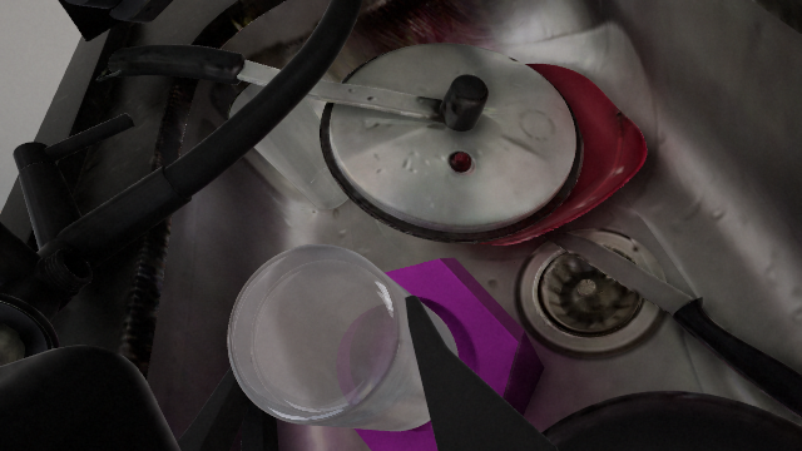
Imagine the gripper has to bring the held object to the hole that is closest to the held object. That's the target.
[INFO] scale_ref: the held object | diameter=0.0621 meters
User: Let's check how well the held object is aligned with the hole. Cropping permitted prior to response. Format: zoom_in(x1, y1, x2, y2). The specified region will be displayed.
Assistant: zoom_in(50, 31, 470, 451)
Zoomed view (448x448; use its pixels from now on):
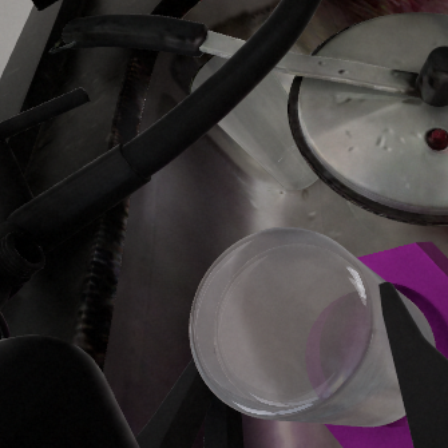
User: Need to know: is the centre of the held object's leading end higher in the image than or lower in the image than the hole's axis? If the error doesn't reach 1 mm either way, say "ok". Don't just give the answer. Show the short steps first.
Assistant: Leading end at [368, 353], hole at [384, 354]
Gap along the axis ≈ 9.4 mm
Pushed straight in, it lands at [374, 349]
Its miss has a component of 3.9 px up in the image
Scale that way ≈ 2.14 px/mm
Offset = 3.9 / 2.14 = 1.8 mm
=> higher
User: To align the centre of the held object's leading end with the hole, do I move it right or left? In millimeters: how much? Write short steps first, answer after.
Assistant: Leading end at [368, 353], hole at [384, 354]
Gap along the axis ≈ 9.4 mm
Pushed straight in, it lands at [374, 349]
Its miss has a component of 10.3 px left
Scale that way ≈ 2.02 px/mm
Offset = 10.3 / 2.02 = 5.1 mm
=> 5.1 mm right
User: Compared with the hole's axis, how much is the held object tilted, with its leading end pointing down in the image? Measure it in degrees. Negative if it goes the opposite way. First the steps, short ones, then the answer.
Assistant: Leading end at [368, 353]
50 mm back along its center line: [347, 348]
If it were straight, that would be at [324, 382]
The difference has a component of 34.6 px up in the image
At about 2.73 px/mm, that's 34.6 / 2.73 = 12.7 mm
Its rear end leans asin(12.7 / 50) = 15° that way, so its leading end points down in the image
=> 15
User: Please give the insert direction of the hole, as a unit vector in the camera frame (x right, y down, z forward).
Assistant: [0.31, 0.04, 0.95]
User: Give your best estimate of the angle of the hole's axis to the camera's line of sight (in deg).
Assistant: 21
